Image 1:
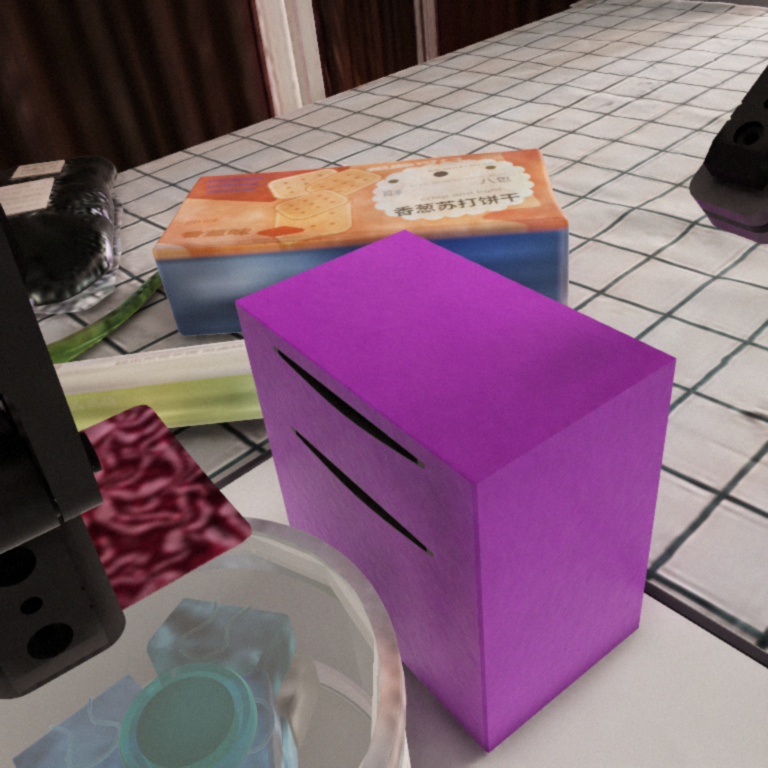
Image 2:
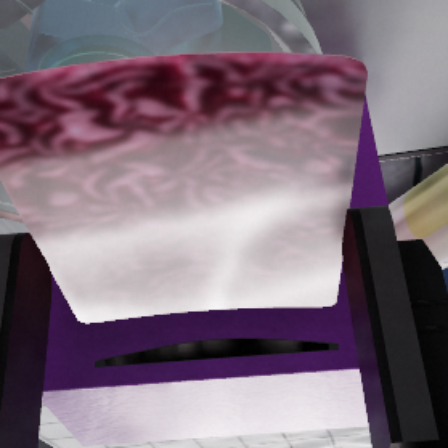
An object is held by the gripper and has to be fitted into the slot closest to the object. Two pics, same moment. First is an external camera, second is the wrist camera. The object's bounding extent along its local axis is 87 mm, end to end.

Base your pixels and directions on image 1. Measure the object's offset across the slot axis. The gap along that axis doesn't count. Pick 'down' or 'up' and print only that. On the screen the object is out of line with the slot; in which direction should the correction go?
down

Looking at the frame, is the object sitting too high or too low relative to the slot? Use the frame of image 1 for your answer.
Too high

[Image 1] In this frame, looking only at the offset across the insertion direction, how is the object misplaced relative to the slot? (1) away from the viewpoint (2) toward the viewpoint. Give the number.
2

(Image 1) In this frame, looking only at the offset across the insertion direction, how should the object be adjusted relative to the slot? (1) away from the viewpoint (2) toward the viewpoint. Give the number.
1
